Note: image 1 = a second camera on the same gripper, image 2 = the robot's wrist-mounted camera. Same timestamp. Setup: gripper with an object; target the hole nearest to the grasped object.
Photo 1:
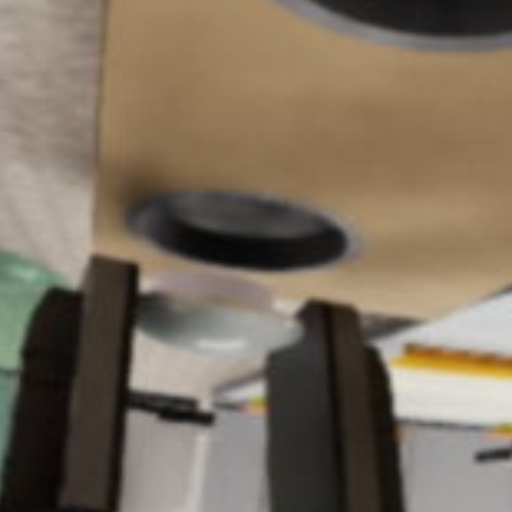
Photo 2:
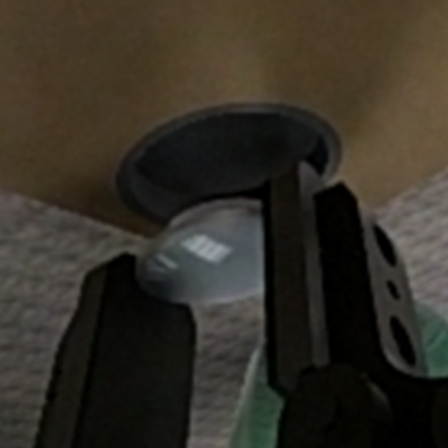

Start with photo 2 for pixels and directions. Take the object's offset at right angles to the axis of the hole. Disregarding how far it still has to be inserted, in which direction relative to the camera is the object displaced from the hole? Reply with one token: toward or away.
away
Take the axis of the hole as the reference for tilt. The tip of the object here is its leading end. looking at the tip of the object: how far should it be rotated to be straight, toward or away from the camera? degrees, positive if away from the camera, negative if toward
+2°
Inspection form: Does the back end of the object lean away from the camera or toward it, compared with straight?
The back end leans 2° away from the camera.
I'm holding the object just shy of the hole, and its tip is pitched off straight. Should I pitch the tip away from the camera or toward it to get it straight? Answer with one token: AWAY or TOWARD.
AWAY
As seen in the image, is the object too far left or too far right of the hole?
Too far left
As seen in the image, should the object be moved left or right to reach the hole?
Right
